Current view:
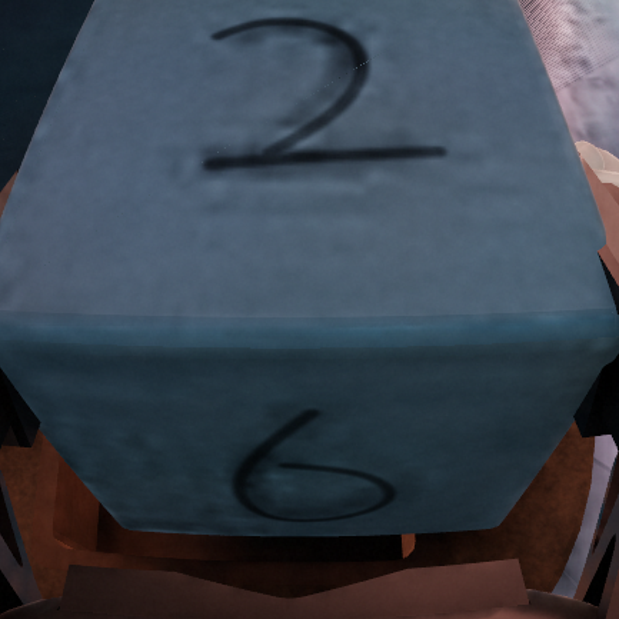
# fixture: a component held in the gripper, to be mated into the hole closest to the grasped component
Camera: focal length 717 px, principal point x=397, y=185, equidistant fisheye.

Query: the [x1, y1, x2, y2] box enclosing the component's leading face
[117, 227, 502, 533]
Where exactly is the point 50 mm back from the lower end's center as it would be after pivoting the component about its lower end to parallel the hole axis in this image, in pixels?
x=293, y=222
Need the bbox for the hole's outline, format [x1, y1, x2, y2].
[49, 238, 416, 559]
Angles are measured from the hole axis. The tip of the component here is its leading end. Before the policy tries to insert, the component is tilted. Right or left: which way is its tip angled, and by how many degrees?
Left, 2 degrees
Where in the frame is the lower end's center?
x=306, y=365
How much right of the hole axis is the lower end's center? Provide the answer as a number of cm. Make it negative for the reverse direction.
+1.6
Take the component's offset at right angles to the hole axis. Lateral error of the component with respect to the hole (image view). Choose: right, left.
Right
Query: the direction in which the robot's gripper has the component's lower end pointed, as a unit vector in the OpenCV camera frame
[-0.07, 0.69, 0.72]
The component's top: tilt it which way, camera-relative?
Toward the camera.
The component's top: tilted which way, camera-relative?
Away from the camera.
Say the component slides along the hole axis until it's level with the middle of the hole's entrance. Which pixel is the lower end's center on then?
x=307, y=380
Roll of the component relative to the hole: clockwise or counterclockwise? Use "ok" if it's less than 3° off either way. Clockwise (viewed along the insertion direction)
ok
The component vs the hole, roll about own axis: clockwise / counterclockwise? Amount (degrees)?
0°
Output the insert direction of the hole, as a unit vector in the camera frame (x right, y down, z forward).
[-0.07, 0.61, 0.79]
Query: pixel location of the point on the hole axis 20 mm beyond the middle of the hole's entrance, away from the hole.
x=217, y=346
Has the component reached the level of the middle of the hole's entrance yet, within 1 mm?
No
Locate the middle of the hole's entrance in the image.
x=231, y=386
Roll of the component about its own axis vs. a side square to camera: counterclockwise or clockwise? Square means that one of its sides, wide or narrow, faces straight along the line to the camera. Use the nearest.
Clockwise
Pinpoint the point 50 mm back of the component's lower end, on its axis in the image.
x=297, y=194
